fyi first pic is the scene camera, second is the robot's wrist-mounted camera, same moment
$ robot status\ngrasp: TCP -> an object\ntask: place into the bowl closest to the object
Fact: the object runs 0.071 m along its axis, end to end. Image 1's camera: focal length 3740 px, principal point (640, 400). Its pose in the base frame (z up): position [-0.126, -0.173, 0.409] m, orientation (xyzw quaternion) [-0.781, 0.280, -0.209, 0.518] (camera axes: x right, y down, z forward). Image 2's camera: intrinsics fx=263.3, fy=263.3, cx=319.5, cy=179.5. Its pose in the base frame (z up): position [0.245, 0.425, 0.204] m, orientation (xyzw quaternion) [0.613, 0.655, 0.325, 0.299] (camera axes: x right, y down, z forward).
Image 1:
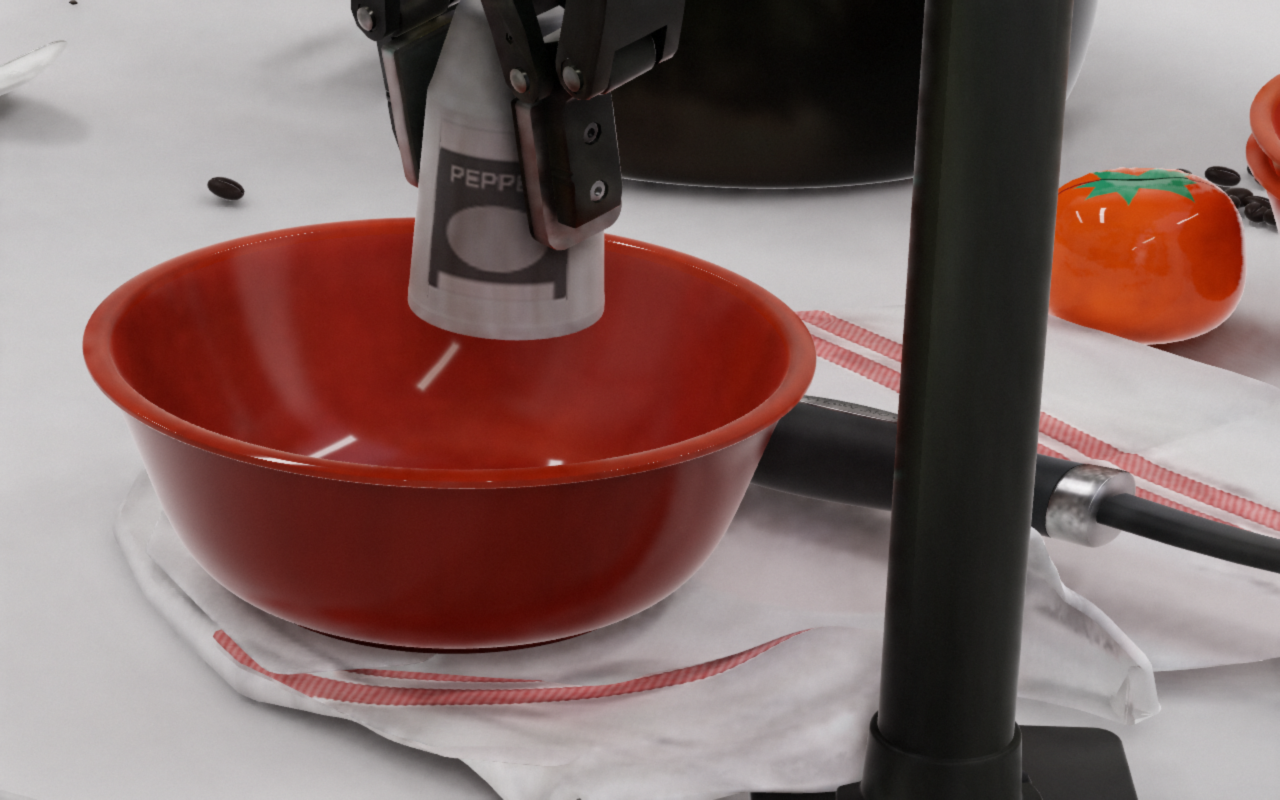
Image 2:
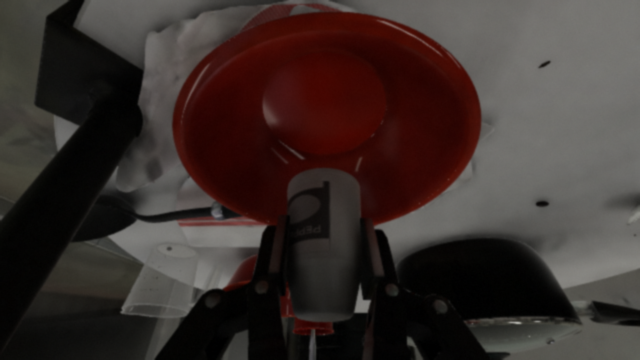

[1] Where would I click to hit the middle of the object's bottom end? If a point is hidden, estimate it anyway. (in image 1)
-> (506, 305)

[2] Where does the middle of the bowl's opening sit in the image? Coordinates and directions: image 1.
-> (451, 335)

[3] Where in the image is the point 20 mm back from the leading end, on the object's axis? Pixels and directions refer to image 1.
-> (509, 221)

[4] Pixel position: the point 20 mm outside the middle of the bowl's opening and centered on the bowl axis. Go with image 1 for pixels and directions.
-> (453, 251)

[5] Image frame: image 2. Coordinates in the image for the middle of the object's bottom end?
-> (323, 190)

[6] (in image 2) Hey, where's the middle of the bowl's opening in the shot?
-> (325, 169)

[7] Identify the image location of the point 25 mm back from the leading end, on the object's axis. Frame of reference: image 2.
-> (323, 226)

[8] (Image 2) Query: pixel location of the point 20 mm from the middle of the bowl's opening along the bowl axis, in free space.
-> (326, 198)

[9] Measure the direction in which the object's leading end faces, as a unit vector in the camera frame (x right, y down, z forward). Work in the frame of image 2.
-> [0.01, -0.80, 0.60]

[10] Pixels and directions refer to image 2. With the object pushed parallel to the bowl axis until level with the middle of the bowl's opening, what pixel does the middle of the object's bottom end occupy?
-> (323, 185)

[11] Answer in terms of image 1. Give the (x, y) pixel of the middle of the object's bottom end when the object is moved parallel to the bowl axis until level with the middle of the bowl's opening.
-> (505, 321)

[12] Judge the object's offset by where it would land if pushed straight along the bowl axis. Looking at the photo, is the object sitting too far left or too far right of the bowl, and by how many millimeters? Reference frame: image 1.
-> Too far right, 12 mm

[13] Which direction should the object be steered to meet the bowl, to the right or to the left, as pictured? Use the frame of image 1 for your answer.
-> It should be steered to the left.

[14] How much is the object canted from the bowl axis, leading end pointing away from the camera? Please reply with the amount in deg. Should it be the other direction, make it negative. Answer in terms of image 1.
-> 0

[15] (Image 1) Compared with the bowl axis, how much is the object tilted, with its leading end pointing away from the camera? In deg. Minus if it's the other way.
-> 0

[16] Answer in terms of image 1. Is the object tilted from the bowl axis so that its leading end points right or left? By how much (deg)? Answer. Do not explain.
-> 1 deg left

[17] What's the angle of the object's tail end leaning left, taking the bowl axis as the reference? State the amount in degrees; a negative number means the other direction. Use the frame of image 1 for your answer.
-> -1

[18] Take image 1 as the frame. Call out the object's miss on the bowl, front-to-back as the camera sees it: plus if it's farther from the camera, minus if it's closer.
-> +10 mm

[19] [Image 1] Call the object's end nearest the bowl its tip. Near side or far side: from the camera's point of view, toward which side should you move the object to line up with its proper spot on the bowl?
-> Near side
